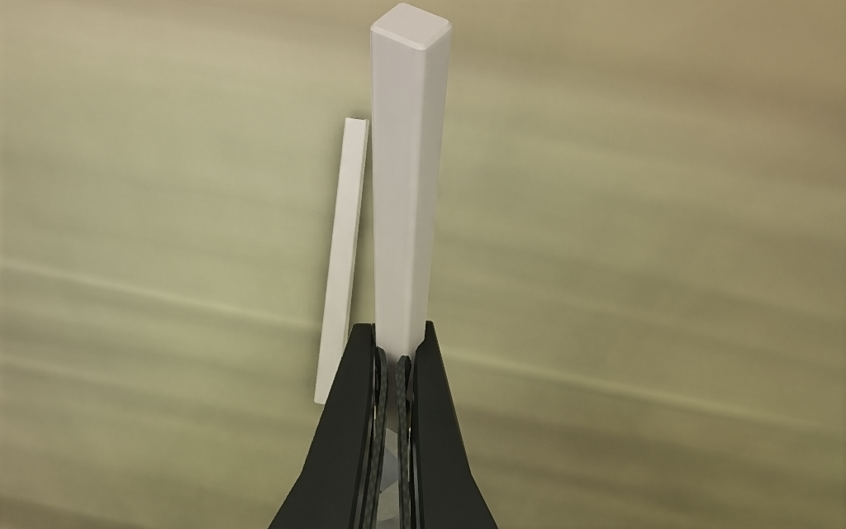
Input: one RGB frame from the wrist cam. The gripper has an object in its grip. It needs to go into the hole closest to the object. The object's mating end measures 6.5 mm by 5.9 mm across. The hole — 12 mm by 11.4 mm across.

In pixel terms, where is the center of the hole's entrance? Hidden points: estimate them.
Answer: [372, 467]
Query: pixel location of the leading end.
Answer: [397, 419]
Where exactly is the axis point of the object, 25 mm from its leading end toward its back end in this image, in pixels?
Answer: [400, 343]
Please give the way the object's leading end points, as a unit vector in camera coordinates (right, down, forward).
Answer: [-0.04, 0.66, 0.75]
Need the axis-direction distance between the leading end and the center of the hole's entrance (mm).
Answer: 28.8
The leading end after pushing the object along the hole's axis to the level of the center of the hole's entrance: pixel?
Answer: [393, 493]
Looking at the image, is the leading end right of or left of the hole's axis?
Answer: Right
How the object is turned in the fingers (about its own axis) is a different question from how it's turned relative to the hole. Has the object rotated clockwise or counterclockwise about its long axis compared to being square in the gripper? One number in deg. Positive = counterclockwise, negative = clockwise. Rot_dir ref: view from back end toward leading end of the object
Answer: -32
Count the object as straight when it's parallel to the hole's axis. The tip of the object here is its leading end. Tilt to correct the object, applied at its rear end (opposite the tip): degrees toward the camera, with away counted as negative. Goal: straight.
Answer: -3°
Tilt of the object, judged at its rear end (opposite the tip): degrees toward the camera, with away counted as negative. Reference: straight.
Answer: 3°
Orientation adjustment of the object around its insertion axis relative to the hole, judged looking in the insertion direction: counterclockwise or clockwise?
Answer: clockwise
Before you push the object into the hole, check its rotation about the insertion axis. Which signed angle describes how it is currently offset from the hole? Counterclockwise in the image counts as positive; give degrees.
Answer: +16°
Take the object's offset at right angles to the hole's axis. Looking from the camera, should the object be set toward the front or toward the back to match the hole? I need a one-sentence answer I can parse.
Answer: It should be set toward the back.
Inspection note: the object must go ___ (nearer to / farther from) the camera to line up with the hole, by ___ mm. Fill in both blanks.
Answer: Farther from, 6.2 mm
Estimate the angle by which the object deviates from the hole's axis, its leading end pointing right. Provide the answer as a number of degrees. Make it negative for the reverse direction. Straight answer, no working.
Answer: 0
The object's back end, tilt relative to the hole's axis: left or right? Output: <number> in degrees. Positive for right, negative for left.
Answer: 0
